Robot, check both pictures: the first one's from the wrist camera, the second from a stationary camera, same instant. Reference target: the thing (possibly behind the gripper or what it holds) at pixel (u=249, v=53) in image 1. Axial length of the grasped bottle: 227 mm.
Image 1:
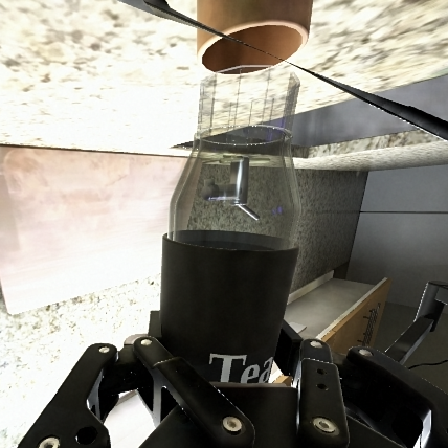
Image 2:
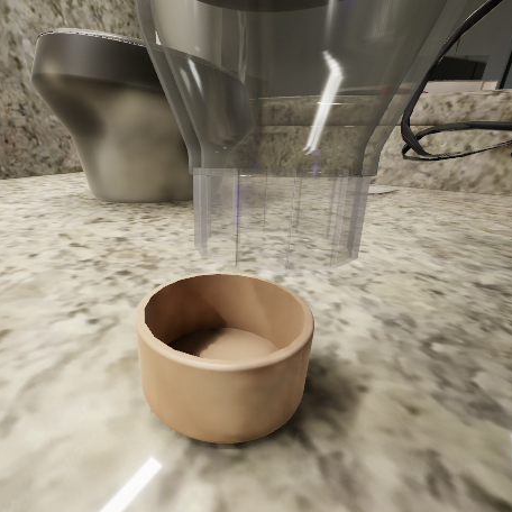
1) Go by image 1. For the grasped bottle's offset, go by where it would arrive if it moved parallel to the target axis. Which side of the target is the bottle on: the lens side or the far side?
the lens side

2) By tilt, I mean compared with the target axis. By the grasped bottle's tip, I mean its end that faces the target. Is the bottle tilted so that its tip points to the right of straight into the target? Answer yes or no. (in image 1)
yes

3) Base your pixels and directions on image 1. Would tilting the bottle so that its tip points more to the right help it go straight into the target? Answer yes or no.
no

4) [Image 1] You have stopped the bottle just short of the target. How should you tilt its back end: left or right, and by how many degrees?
Right, 5.1°
